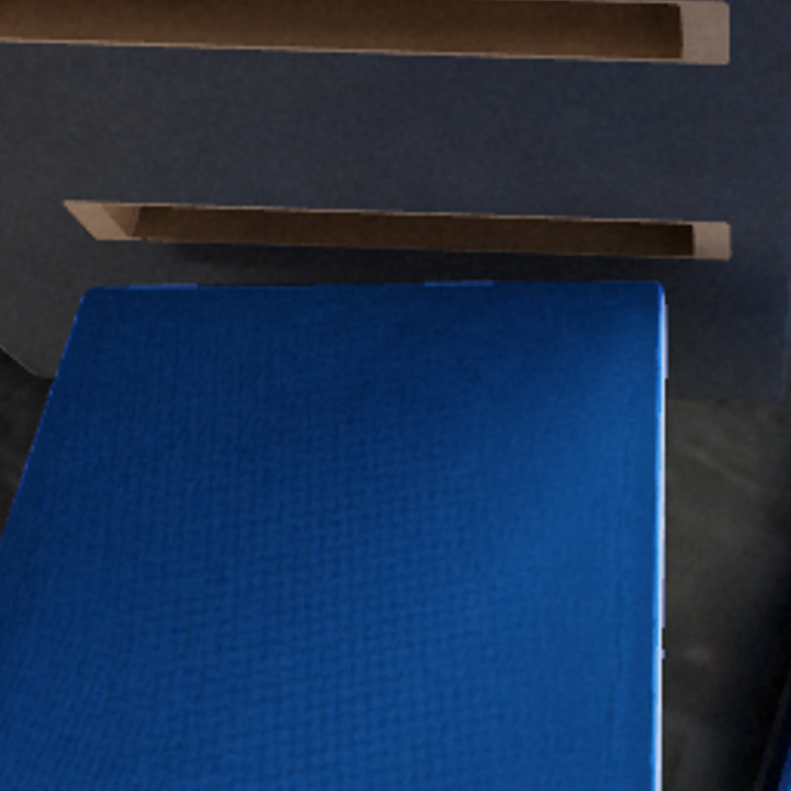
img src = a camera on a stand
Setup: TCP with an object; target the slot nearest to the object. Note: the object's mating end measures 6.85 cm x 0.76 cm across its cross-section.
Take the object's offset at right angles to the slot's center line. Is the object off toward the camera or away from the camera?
away from the camera
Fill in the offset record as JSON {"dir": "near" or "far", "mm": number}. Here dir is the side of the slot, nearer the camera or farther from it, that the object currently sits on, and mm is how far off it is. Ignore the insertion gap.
{"dir": "far", "mm": 3.5}
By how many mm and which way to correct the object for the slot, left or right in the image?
0.9 mm right
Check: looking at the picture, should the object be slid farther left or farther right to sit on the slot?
Farther right
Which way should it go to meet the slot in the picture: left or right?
Right
